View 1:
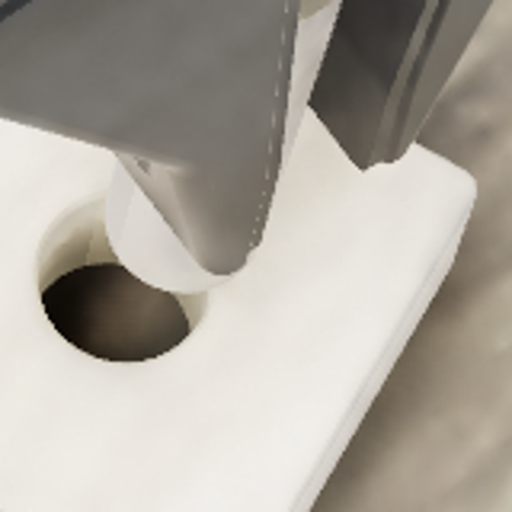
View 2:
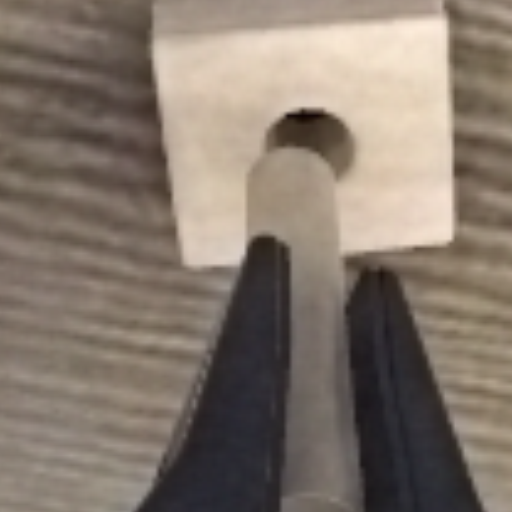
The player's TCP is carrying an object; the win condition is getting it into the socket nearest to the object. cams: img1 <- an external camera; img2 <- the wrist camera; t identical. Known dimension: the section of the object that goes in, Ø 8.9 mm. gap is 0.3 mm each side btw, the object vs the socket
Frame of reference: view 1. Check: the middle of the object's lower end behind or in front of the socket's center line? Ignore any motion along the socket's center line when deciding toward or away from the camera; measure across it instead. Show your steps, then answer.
View 1: leading end at [184, 218], socket at [125, 275]
View 2: leading end at [290, 181], socket at [308, 152]
Let g be the gap along the axis, d the offset away from view 1's camera, and s the offset to the right in view 1
s ≈ 2.4 mm
In view 1 it looks 3.8 mm out along the axis: 0.27 g + 0.96 d - 0.01 s = 3.8
In view 2 it looks 2.8 mm out along the axis: 0.52 g + 0.22 d - 0.82 s = 2.8
Solving: g = 8.5 mm, d = 1.6 mm
Final answer: Behind

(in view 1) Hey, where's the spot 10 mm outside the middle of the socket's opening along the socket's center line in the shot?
[137, 226]

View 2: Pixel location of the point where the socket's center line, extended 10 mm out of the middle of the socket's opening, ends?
[313, 204]

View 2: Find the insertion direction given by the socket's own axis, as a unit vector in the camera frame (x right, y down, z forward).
[-0.07, -0.54, 0.84]

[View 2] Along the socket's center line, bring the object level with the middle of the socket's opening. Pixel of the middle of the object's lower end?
[287, 138]

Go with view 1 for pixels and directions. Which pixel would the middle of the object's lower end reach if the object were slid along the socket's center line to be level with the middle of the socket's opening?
[173, 260]

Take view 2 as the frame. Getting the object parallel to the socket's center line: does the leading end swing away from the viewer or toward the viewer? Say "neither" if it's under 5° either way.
neither

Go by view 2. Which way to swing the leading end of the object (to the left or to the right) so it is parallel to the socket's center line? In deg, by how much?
Left, 1°

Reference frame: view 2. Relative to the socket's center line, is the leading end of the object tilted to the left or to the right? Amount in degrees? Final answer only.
Right, 1°
